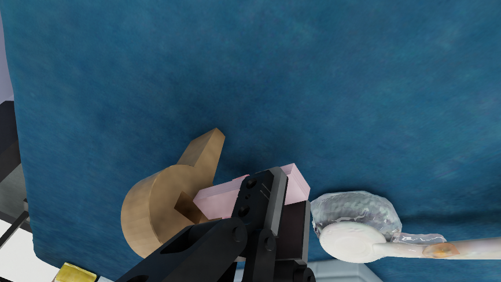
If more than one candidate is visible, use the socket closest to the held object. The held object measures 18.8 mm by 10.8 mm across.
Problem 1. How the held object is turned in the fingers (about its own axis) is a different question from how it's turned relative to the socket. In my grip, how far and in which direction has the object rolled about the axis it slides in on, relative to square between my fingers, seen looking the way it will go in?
10° clockwise
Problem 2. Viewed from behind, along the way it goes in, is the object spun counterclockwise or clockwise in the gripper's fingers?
clockwise
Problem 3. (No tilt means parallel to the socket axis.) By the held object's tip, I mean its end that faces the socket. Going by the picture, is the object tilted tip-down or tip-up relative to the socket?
tip-up
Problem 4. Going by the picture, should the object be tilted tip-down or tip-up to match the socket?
tip-down
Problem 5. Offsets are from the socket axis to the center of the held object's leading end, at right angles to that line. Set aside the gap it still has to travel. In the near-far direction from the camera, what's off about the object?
It's too far from the camera.
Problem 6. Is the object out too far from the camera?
Yes
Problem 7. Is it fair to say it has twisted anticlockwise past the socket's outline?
No
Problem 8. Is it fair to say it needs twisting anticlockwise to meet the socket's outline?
Yes
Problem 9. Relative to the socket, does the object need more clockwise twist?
No.
